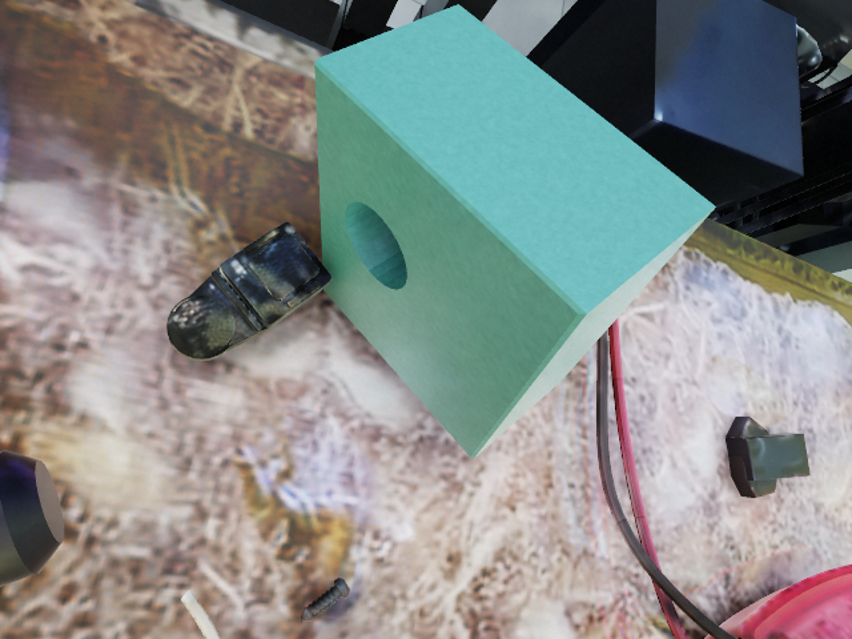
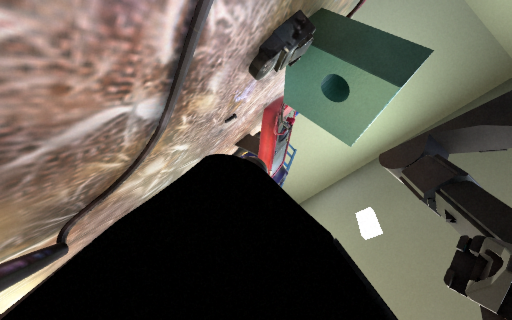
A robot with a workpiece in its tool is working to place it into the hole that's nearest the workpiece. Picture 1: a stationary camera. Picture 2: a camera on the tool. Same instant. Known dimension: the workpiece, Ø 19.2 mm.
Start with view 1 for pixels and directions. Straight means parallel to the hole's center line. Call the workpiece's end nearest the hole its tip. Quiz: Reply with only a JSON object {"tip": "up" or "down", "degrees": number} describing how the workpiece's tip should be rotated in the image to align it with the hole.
{"tip": "up", "degrees": 16.3}
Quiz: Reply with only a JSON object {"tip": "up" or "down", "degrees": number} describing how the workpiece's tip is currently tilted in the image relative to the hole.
{"tip": "down", "degrees": 16.3}
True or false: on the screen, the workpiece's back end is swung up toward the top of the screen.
True
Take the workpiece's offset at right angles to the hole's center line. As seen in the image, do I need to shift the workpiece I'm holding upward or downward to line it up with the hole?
upward
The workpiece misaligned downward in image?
Yes
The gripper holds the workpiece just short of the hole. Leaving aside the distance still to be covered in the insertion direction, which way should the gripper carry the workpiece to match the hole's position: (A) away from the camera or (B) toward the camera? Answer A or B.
A
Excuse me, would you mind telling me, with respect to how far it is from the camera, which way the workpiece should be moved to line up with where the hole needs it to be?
Farther from the camera
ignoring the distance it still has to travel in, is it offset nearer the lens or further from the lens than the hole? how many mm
nearer the lens, 2.0 mm
